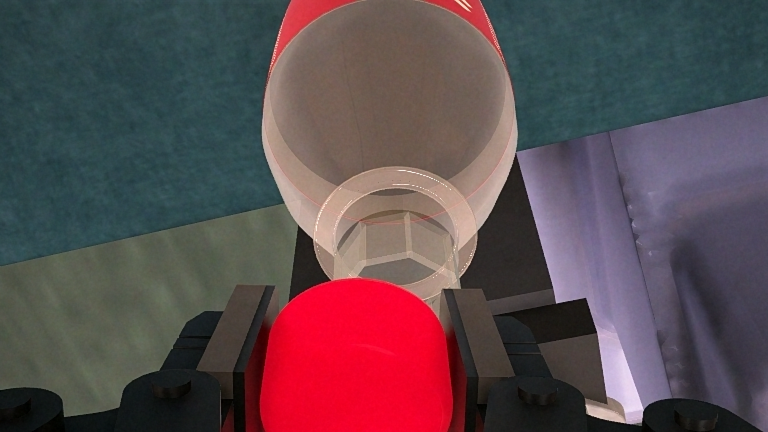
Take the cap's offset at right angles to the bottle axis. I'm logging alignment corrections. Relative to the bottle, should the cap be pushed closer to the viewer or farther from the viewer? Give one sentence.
It should be pushed farther from the viewer.
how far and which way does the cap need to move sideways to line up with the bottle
7.2 mm right
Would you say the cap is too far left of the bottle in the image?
Yes
